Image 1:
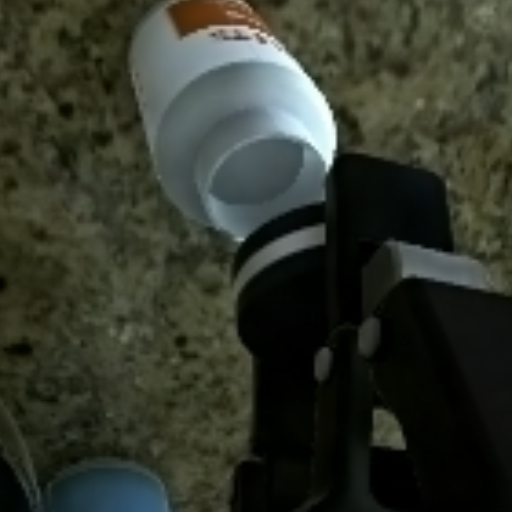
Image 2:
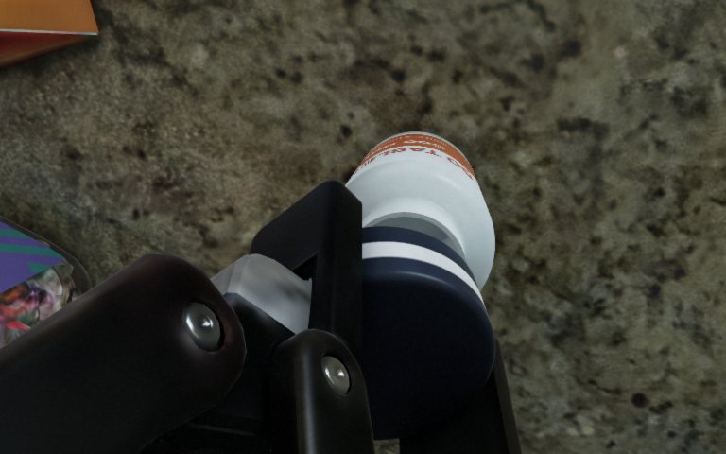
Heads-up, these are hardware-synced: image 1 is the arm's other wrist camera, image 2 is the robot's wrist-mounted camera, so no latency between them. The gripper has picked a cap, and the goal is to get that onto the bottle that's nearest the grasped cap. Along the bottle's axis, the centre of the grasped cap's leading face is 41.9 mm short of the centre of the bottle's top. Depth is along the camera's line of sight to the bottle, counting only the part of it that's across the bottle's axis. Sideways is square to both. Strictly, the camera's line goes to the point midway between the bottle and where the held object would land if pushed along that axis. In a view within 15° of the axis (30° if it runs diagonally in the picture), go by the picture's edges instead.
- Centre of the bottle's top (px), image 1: (267, 191)
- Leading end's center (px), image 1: (330, 263)
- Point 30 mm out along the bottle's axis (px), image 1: (301, 259)
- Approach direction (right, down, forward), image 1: [-0.26, -0.58, 0.77]
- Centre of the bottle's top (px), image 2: (404, 271)
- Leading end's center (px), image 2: (375, 312)
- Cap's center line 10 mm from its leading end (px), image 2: (380, 349)
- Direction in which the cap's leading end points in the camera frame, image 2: [-0.07, -0.53, 0.84]
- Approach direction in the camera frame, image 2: [0.10, -0.25, 0.96]
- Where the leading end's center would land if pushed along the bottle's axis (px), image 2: (389, 249)
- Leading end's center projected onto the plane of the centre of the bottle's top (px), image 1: (277, 165)
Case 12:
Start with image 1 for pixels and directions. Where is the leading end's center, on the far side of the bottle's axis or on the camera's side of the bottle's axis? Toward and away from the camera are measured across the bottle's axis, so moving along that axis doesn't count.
Camera's side
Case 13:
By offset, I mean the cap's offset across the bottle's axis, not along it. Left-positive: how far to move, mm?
4.9 mm
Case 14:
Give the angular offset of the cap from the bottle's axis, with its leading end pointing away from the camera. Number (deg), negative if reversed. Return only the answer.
-13.7
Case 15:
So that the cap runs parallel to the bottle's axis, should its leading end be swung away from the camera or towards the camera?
Away
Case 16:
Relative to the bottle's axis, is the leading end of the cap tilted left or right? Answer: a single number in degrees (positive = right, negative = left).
14.9
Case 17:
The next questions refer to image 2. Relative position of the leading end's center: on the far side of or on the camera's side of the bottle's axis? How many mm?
5.2 mm to the camera's side
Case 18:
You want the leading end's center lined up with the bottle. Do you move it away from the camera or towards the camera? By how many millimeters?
5.2 mm away
